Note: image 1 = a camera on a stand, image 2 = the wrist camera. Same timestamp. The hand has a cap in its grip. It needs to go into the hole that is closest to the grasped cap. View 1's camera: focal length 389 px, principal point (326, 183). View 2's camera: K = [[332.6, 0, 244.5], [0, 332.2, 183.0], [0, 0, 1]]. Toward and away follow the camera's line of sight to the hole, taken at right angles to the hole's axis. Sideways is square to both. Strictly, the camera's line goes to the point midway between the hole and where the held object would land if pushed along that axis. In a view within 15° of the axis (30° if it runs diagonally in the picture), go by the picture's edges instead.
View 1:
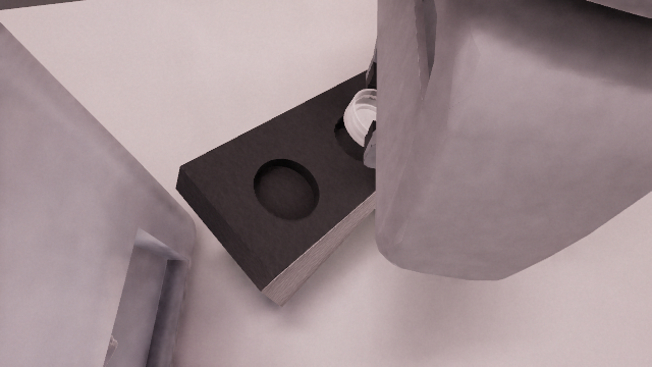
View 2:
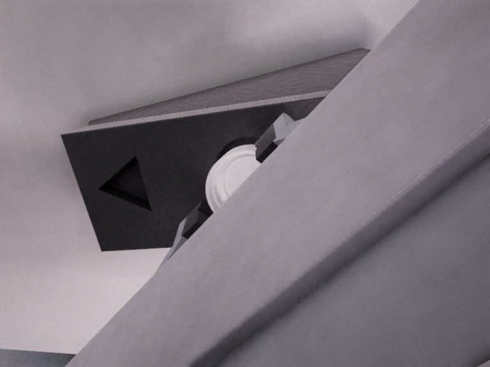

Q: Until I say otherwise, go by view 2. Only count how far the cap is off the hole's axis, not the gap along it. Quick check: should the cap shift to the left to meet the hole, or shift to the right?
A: It should shift to the left.

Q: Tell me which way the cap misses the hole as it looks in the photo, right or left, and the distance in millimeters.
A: Right, 2.2 millimeters

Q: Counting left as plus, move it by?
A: 2.2 mm

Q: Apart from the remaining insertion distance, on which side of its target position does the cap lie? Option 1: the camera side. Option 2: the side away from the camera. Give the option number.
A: 1

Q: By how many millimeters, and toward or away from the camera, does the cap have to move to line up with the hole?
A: 1.7 mm away from the camera.
